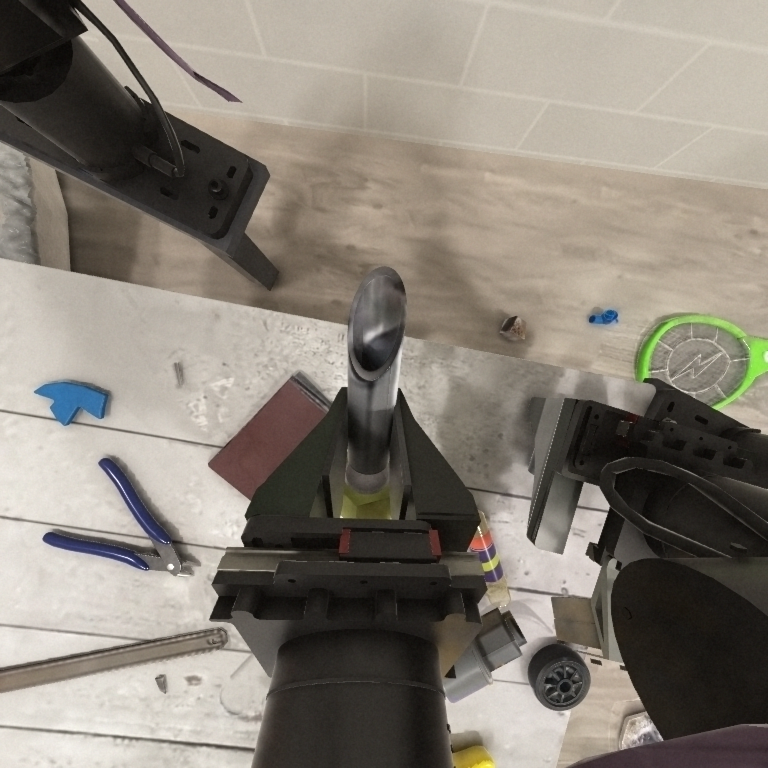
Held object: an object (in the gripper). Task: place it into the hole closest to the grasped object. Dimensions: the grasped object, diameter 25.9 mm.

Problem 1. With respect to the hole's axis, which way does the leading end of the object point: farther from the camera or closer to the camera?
closer
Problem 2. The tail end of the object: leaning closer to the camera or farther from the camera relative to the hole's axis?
farther
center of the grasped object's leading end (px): (368, 457)
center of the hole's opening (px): (367, 472)
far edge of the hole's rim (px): (368, 455)
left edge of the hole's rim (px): (346, 471)
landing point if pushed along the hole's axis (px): (367, 472)
